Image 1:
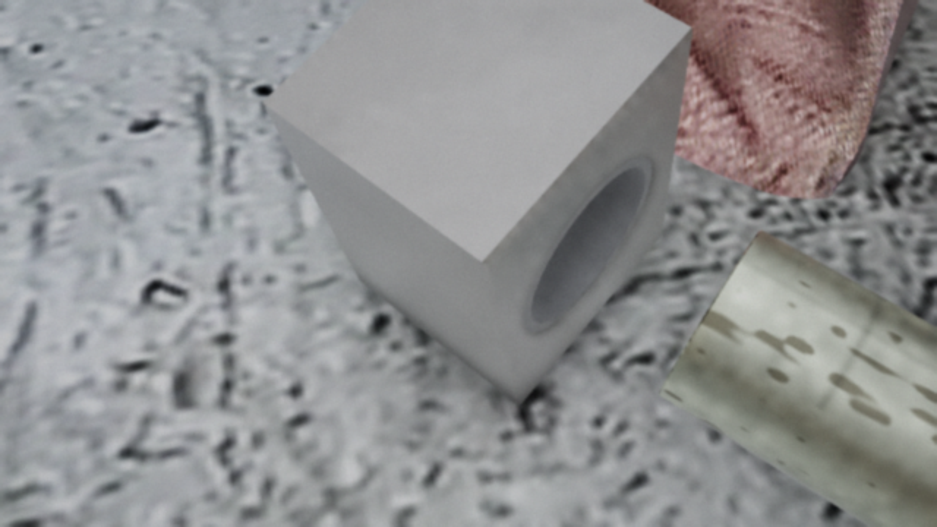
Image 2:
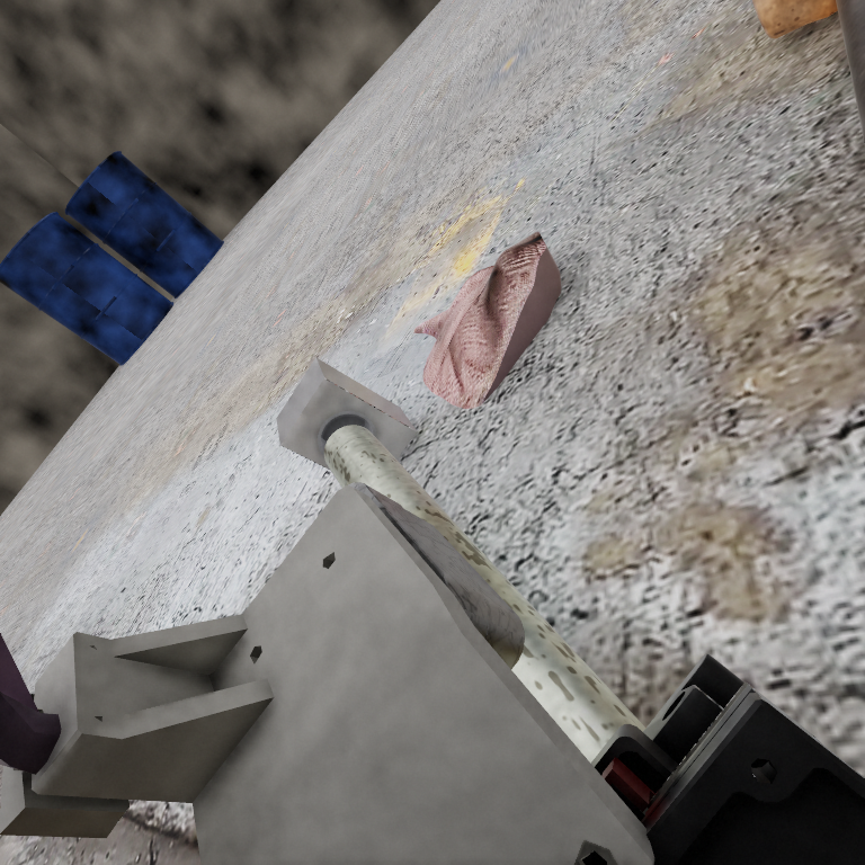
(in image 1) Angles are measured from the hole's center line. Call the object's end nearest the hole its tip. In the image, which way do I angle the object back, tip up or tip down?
Tip up
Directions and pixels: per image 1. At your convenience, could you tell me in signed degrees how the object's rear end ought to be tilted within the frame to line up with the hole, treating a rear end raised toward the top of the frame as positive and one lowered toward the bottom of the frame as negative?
-3°
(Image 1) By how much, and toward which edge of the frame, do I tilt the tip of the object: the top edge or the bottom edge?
3° toward the top edge
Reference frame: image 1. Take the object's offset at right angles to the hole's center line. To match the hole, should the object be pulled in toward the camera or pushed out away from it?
Pushed out
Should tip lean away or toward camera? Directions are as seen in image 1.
away
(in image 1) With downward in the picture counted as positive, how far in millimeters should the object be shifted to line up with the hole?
+2.3 mm
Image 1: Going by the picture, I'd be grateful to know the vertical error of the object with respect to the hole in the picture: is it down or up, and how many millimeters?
Up, 2.3 mm
